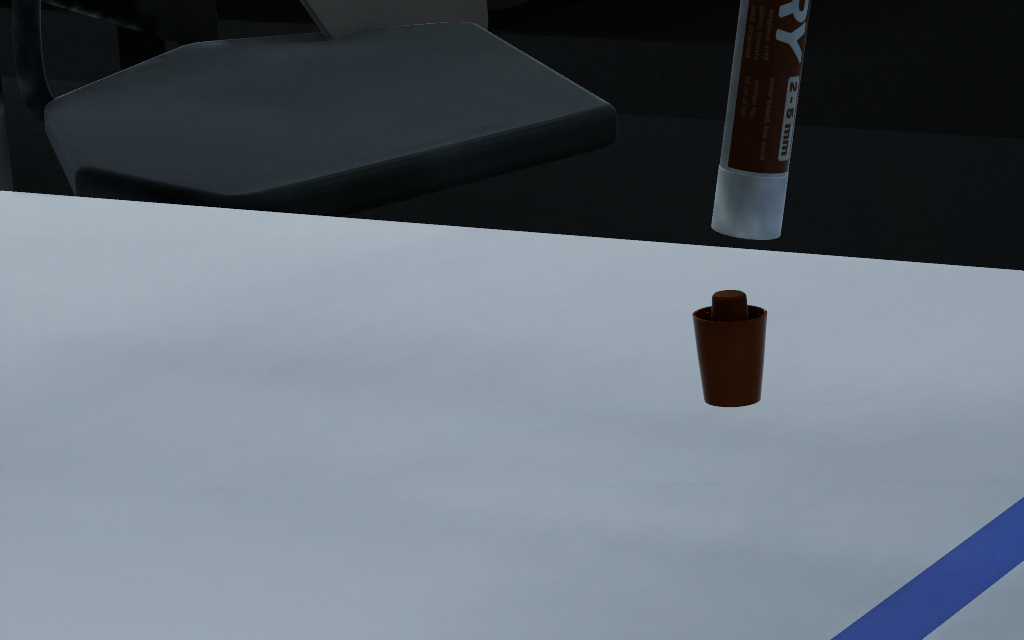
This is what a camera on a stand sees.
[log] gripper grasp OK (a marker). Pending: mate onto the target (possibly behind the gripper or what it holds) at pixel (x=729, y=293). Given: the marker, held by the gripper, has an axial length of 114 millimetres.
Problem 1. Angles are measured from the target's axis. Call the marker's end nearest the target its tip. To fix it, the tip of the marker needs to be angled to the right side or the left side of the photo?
It needs to be angled to the right side.
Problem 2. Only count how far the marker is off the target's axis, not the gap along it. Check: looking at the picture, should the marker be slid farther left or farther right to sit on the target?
Farther left
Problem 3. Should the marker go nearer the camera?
Yes
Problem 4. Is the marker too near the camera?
No
